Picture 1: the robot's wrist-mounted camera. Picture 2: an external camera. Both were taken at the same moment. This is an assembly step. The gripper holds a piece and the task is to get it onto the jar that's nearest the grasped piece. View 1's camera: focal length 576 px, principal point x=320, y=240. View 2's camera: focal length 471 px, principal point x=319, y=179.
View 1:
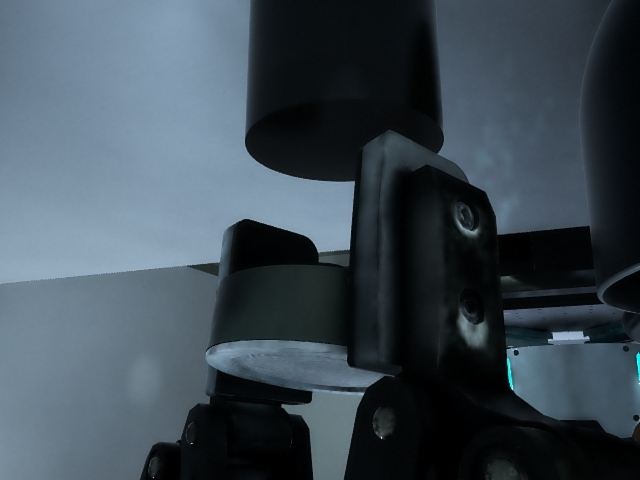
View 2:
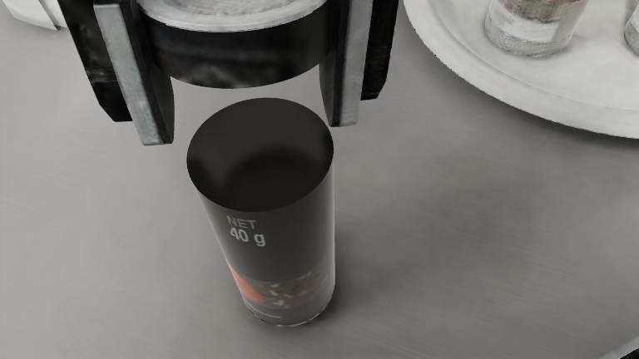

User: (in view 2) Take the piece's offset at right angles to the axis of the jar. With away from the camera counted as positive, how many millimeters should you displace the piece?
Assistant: -5 mm

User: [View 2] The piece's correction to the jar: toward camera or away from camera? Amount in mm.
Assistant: Toward camera, 5 mm.

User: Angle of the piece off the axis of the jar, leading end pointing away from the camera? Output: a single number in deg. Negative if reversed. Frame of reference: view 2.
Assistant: -10
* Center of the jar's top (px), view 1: x=343, y=147
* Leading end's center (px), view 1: x=327, y=304
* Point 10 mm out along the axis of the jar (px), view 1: x=344, y=193
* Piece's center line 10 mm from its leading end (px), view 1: x=321, y=359
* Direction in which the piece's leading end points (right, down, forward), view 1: [0.11, -0.91, 0.39]
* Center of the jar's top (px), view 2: x=260, y=149
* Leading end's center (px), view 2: x=243, y=38
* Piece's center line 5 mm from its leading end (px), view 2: x=240, y=17
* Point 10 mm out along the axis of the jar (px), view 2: x=255, y=125
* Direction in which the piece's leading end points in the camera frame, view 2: [0.01, 0.72, 0.70]
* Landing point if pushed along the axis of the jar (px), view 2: x=262, y=135
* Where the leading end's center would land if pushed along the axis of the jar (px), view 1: x=327, y=139
